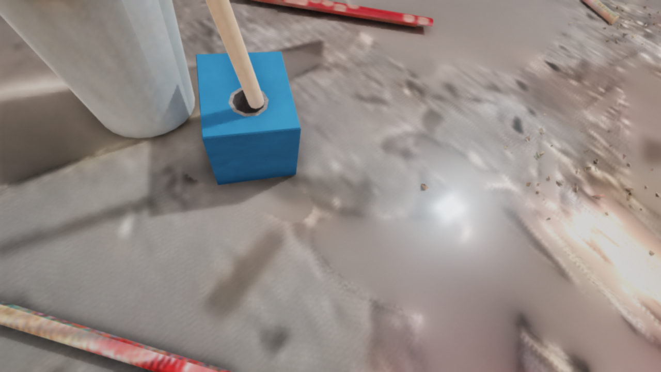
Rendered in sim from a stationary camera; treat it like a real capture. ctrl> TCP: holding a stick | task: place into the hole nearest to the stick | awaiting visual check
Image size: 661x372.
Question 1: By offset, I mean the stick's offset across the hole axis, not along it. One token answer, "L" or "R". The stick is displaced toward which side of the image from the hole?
R
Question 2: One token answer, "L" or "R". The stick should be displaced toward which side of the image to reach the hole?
L
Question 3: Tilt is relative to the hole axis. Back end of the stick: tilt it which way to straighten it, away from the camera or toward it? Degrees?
Toward the camera, 4°
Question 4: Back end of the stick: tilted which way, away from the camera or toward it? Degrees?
Away from the camera, 4°
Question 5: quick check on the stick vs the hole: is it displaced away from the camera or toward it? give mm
toward the camera, 2.8 mm
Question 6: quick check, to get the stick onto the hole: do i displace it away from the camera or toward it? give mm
away from the camera, 2.8 mm
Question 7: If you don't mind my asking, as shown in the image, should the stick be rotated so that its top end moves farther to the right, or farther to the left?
Its top end should move 13° farther to the right.
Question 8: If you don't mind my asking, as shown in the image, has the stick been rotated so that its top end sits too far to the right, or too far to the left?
Its top end sits 13° too far to the left.
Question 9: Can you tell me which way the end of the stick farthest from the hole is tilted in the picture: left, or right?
Left
